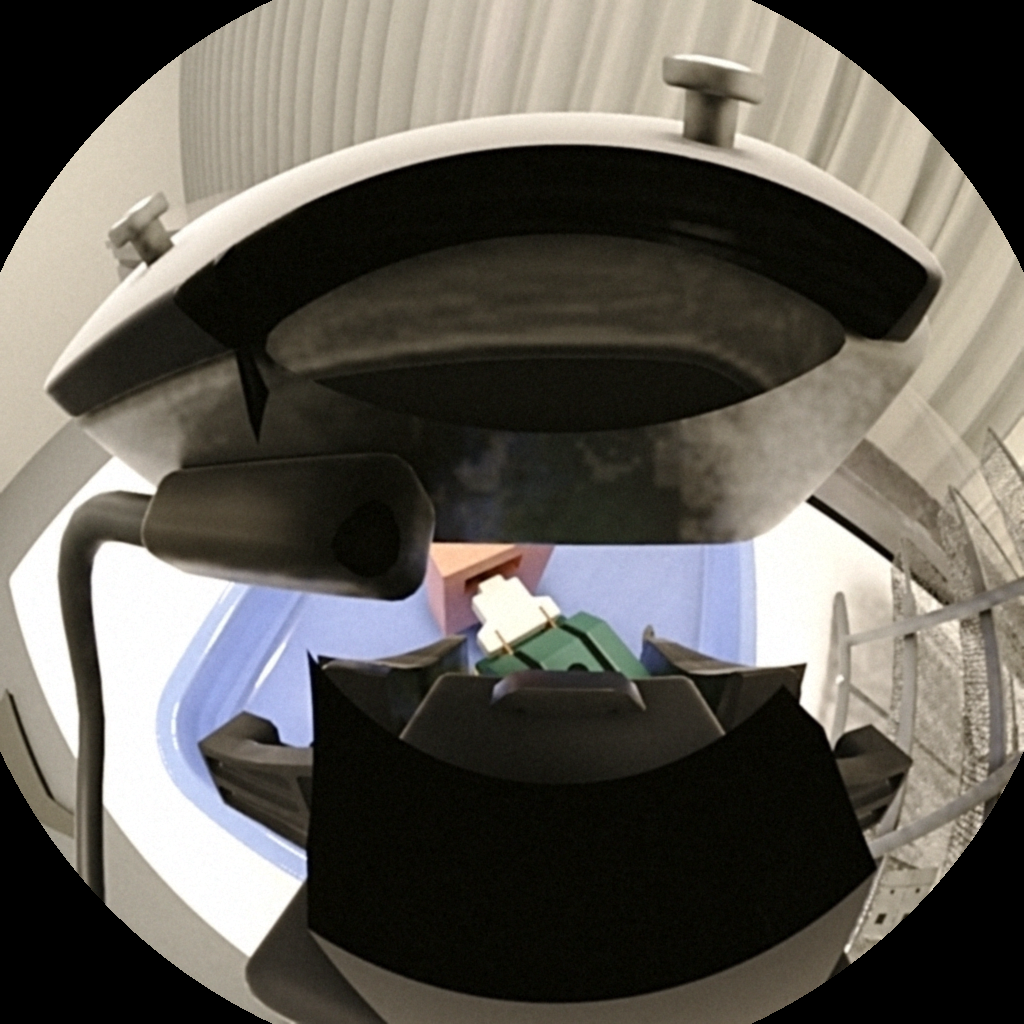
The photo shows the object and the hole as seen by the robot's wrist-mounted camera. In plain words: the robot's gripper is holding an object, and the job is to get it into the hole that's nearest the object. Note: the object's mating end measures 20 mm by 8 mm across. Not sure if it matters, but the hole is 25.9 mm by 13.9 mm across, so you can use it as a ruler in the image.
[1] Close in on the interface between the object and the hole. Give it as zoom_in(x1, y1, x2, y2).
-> zoom_in(400, 490, 590, 680)
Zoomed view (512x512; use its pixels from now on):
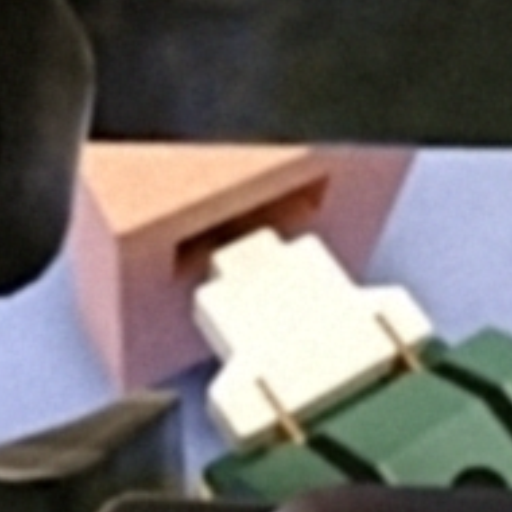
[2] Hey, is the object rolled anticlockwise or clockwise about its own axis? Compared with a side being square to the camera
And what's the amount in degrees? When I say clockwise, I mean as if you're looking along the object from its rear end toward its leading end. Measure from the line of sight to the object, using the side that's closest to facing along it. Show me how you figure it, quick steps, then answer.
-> Across its leading end, its midline runs from [209, 268] to [266, 240]
Square to the camera, that would run from [210, 273] to [266, 234]
So it's rolled about 21° clockwise
Final answer: Clockwise, 21°
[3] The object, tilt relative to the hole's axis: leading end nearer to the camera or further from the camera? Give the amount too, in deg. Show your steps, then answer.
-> If it were straight, the object would be seen about 70° from end-on
It's seen about 65° from end-on
Its rear end leans 70 - 65 = 5° nearer to the camera, so its leading end points further from the camera
Final answer: Further, 5°
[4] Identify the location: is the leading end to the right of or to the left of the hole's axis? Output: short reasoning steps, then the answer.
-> Leading end at [238, 254], hole at [250, 228]
Gap along the axis ≈ 2.5 mm
Pushed straight in, it lands at [230, 240]
Its miss has a component of 24.5 px to the left
Scale that way ≈ 6.75 px/mm
Offset = 24.5 / 6.75 = 3.6 mm
Final answer: Left
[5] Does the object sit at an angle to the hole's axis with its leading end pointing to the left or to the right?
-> Left
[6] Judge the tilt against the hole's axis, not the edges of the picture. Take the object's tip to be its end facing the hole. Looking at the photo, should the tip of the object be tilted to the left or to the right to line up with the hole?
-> To the right.
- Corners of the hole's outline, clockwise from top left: [175, 241], [331, 170], [317, 215], [171, 283]
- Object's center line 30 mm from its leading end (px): [355, 415]
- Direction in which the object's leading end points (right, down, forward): [-0.55, -0.66, 0.51]
